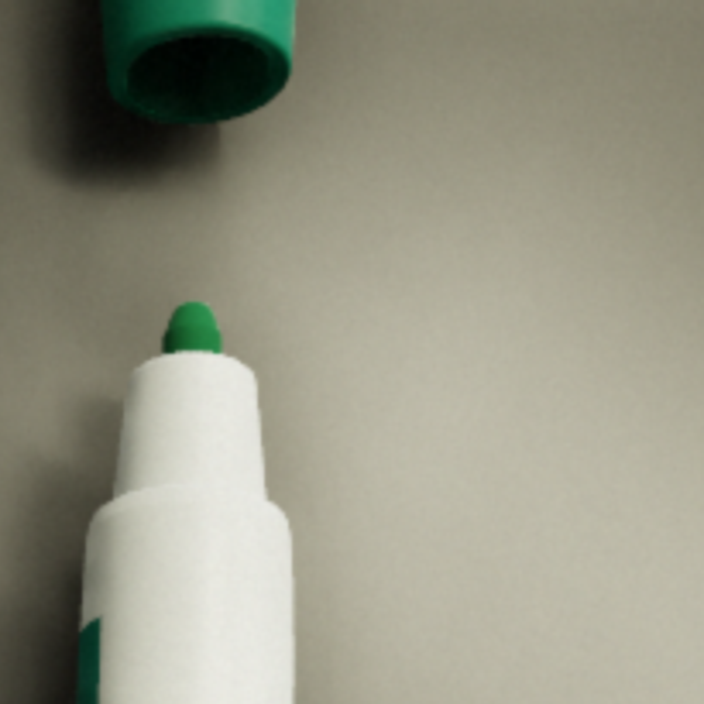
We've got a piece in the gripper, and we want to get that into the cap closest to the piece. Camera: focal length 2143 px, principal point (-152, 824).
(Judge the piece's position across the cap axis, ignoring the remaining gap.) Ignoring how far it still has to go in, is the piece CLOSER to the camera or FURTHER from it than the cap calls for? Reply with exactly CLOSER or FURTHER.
CLOSER
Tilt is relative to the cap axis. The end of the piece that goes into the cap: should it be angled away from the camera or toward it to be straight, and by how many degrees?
Toward the camera, 2°
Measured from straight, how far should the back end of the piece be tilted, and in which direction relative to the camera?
2°, away from the camera
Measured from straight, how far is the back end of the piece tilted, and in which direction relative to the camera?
2°, toward the camera
